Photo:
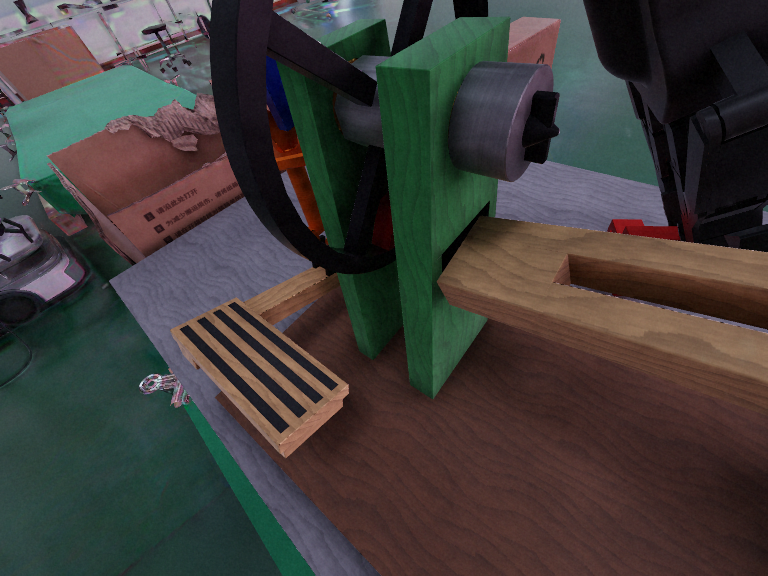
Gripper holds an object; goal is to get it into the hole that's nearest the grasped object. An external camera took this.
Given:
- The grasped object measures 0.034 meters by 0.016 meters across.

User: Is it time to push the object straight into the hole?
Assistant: Not yet. Tilt the object's rear end 7° down in the image and 10° away from the camera, pivoting on its leading end. Roll it 12° clockwise, as seen from its rear end. Move the object 6 mm up in the image and 2 mm away from the camera. Then slide it straight in.
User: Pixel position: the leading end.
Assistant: (463, 259)
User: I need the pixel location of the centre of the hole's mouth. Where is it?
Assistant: (467, 243)
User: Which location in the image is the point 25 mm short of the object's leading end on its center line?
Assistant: (526, 274)
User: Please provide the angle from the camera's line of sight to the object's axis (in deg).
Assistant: 60
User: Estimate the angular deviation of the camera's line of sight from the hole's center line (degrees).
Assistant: 70
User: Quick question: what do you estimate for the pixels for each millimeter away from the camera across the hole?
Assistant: 0.9
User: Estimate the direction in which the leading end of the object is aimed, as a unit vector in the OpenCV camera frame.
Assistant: [-0.70, -0.26, 0.66]
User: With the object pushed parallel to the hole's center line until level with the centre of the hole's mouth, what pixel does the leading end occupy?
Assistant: (459, 258)
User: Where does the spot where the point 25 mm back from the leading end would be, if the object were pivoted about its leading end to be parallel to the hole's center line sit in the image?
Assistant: (526, 284)
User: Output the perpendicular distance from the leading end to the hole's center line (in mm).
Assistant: 7
